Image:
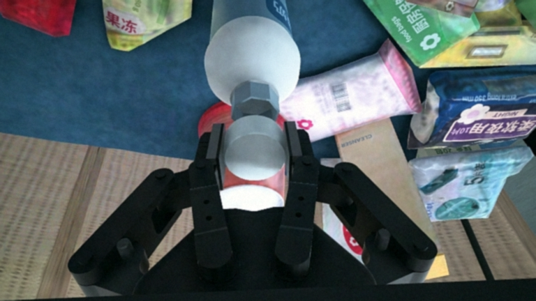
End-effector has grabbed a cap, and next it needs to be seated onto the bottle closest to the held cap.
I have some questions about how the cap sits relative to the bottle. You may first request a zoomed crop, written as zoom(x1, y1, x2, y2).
zoom(160, 60, 290, 190)
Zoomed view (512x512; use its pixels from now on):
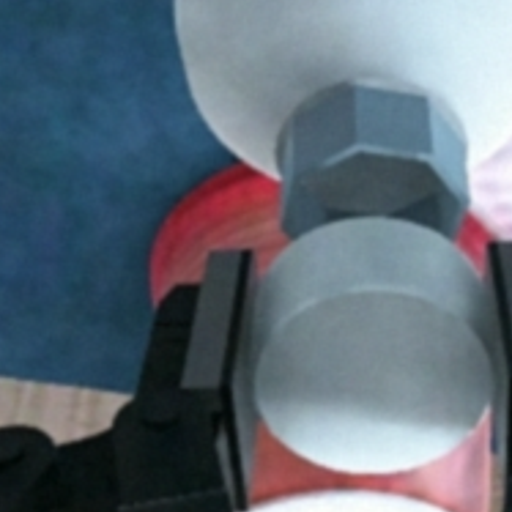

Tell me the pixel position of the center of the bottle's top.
(375, 216)

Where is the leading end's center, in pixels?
(371, 316)

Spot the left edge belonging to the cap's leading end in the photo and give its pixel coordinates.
(254, 321)

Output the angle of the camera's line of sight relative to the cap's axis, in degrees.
37 degrees

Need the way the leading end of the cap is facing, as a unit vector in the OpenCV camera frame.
[-0.05, -0.62, 0.78]

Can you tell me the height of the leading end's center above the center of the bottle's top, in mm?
16.0 mm

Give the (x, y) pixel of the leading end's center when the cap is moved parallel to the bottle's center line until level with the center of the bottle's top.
(368, 241)

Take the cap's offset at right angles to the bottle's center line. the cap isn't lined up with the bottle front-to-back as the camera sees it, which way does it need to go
forward, toward the camera

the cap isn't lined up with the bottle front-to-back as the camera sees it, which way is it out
back, away from the camera

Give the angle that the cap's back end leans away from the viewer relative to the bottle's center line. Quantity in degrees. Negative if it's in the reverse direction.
-12

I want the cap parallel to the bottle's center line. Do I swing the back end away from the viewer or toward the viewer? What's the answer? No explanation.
away
